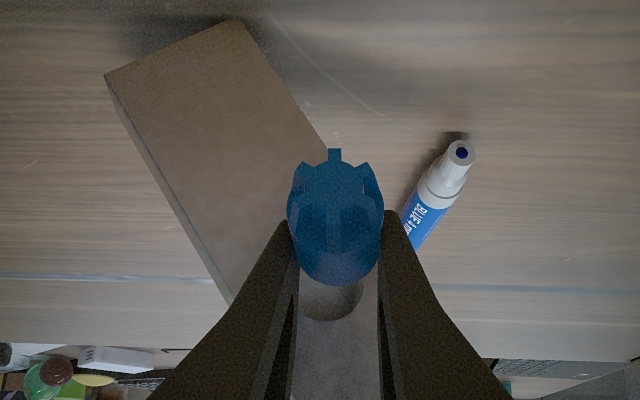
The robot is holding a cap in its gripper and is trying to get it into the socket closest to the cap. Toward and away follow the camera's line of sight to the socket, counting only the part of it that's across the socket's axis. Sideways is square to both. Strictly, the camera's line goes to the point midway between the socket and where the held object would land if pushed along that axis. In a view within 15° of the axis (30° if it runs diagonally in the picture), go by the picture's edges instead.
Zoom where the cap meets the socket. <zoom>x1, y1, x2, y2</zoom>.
<zoom>210, 140, 450, 380</zoom>
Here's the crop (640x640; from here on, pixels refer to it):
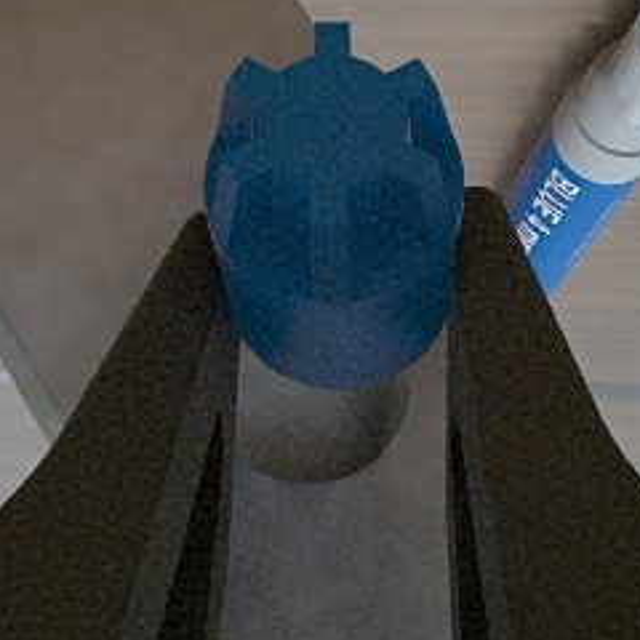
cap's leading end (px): (339, 284)
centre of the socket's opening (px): (306, 378)
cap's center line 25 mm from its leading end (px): (331, 144)
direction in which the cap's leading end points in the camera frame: [0.05, 0.43, 0.90]
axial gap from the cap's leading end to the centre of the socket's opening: 27.6 mm
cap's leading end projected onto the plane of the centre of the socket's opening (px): (303, 376)
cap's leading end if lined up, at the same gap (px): (342, 286)

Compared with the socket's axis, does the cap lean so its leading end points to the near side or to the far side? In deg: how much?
near side, 1 degree

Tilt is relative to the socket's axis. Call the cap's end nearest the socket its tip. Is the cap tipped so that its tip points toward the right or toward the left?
Its tip points toward the right.
